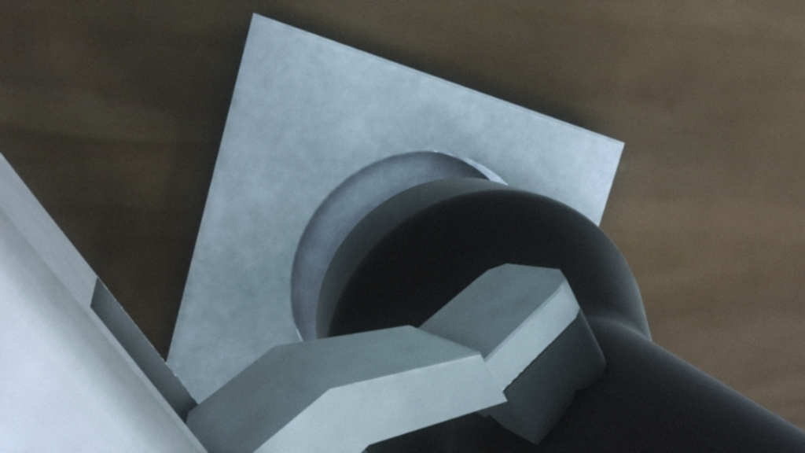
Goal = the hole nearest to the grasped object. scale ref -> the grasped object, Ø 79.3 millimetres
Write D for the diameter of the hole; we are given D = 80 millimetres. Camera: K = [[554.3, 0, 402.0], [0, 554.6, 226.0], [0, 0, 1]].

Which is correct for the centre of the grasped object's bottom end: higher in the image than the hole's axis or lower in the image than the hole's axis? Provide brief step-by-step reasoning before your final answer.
Leading end at (456, 316), hole at (423, 283)
Gap along the axis ≈ 13.7 mm
Pushed straight in, it lands at (439, 302)
Its miss has a component of 20.1 px down in the image
Scale that way ≈ 3.16 px/mm
Offset = 20.1 / 3.16 = 6.4 mm
So: Lower
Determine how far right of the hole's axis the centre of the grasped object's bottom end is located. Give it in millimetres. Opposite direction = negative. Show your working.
Leading end at (456, 316), hole at (423, 283)
Gap along the axis ≈ 13.7 mm
Pushed straight in, it lands at (439, 302)
Its miss has a component of 16.2 px right
Scale that way ≈ 3.1 px/mm
Offset = 16.2 / 3.1 = 5.2 mm
So: +5.2
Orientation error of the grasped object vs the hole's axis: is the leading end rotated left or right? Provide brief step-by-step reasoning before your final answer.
Leading end at (456, 316)
50 mm back along its center line: (535, 402)
If it were straight, that would be at (549, 394)
The difference has a component of 13.8 px left
At about 4.52 px/mm, that's 13.8 / 4.52 = 3.1 mm
Its tail end leans asin(3.1 / 50) = 4° that way, so its leading end points right
So: Right
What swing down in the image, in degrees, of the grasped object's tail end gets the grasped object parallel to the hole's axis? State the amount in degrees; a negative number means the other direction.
-1
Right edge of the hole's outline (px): (541, 274)
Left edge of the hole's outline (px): (289, 294)
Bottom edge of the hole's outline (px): (422, 406)
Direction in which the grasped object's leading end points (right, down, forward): [-0.22, -0.19, 0.96]
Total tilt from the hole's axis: 4 deg
